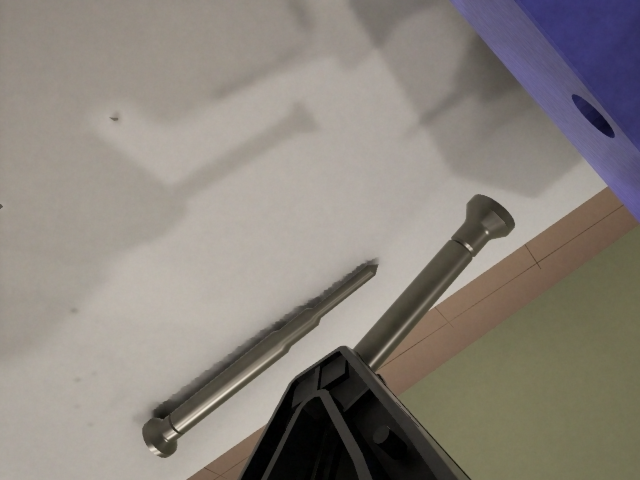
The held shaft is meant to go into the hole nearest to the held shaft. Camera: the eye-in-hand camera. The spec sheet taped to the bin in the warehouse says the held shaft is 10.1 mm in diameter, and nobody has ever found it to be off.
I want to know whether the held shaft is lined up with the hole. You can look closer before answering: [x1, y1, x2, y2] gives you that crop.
[270, 0, 640, 370]
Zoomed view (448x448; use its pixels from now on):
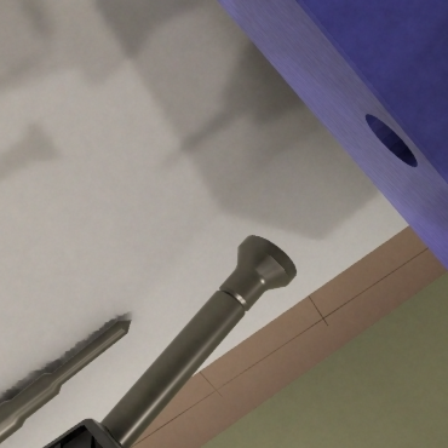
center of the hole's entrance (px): (390, 140)
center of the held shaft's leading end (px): (272, 254)
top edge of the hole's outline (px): (365, 114)
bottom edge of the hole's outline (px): (416, 167)
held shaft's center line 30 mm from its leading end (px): (154, 390)
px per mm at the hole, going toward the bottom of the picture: 6.4
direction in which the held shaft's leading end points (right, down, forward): [0.67, -0.72, 0.16]
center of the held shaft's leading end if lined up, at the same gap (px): (264, 246)
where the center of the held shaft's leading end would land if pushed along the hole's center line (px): (402, 146)
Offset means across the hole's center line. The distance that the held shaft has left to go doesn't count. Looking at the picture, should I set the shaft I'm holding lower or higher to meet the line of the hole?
higher
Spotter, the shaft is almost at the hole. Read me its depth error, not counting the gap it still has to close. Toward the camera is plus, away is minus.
+2.9 mm
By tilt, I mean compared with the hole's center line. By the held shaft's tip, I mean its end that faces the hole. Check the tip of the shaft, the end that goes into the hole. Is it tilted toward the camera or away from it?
Away from it
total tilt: 25 degrees
